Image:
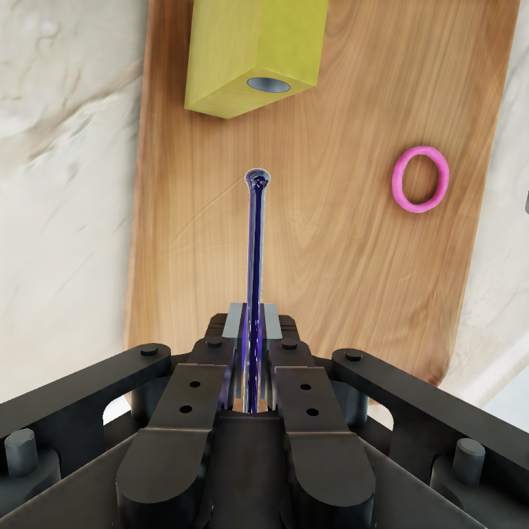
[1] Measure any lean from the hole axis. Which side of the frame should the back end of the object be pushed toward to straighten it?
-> Left

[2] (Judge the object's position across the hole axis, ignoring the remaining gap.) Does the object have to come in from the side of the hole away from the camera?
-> Yes

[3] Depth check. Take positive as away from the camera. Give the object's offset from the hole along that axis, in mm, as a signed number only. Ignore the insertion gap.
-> +8.5
